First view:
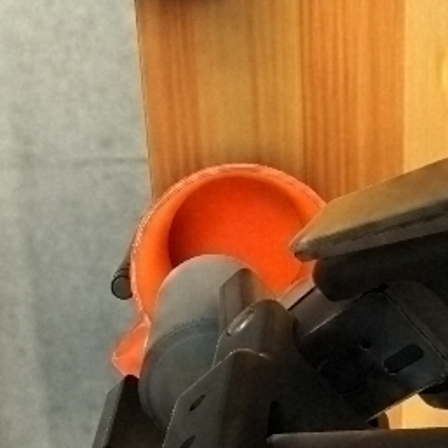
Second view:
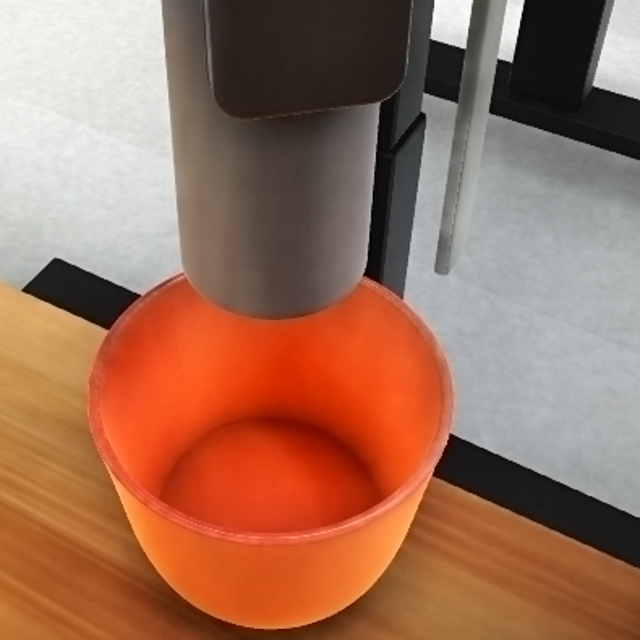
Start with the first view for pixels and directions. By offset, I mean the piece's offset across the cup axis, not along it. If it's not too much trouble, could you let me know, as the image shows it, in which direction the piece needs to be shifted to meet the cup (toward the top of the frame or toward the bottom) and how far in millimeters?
Toward the top of the frame, 3.7 mm

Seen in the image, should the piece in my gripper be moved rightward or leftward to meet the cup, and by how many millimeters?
Rightward, 7.3 mm
